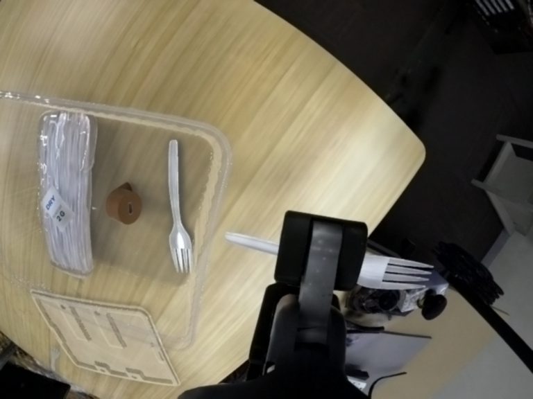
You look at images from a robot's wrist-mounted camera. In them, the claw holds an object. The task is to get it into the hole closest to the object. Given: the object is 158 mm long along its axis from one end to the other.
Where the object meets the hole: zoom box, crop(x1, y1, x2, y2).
crop(100, 90, 310, 300)
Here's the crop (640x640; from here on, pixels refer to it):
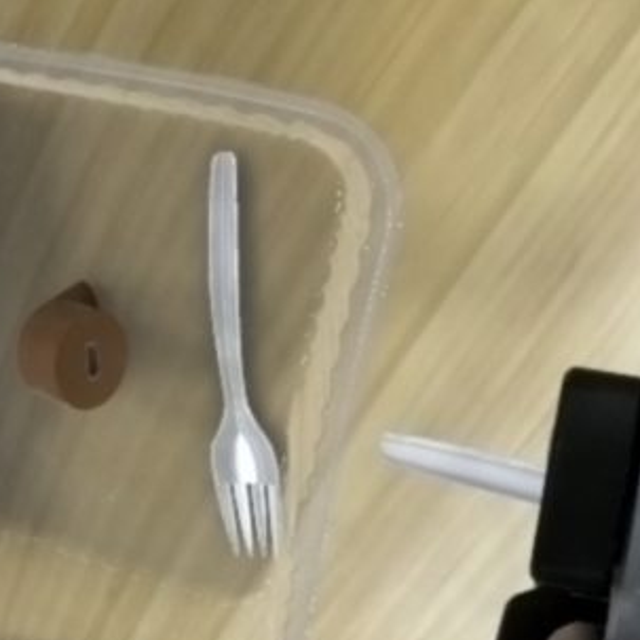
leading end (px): (380, 444)
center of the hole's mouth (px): (92, 360)
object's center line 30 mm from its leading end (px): (490, 470)
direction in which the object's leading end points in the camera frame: [-0.94, -0.16, 0.29]
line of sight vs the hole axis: 43°
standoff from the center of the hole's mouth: 113.4 mm
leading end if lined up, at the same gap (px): (384, 447)
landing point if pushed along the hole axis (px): (88, 357)
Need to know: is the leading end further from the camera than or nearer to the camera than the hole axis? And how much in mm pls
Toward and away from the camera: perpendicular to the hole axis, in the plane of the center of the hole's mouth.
nearer, 2.4 mm
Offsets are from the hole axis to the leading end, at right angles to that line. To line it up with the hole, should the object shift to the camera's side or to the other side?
the other side
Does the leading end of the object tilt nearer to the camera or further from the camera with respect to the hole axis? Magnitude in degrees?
0°
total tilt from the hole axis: 1°
